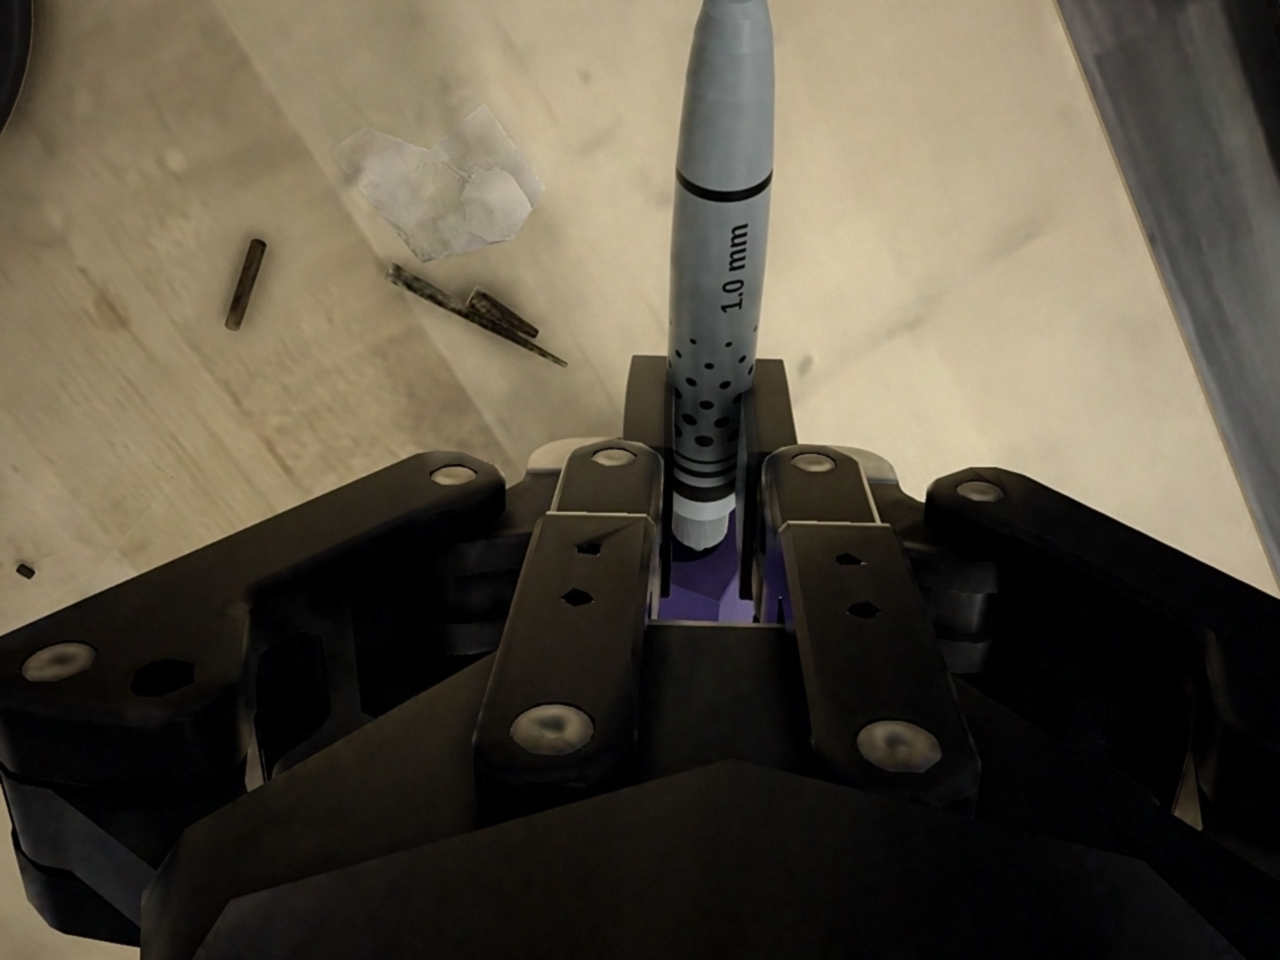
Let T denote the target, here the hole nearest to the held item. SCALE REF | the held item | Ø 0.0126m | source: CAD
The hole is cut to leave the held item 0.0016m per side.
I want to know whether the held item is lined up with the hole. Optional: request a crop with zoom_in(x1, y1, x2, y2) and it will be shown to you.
zoom_in(470, 290, 860, 680)
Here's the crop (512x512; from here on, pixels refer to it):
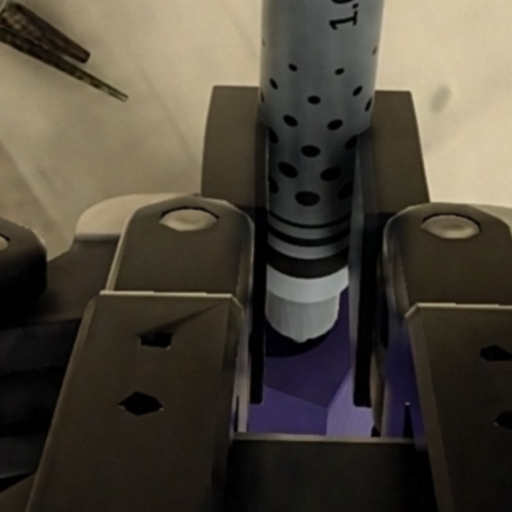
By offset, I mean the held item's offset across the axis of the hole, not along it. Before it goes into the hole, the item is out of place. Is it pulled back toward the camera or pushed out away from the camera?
Pulled back
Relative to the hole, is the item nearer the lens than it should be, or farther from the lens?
Nearer
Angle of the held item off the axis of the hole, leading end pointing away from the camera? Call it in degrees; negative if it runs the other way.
10.5
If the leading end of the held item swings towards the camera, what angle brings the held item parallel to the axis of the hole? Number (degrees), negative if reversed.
10.5
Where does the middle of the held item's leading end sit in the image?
(299, 337)
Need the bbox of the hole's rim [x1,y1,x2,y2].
[218, 276, 333, 357]
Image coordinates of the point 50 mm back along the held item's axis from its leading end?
(316, 73)
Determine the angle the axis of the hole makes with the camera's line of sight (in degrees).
45.7°
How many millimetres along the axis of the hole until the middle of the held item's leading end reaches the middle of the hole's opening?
2 mm
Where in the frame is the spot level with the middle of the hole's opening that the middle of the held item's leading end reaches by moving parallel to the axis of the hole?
(298, 349)
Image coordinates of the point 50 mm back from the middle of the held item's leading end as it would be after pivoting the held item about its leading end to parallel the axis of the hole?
(319, 19)
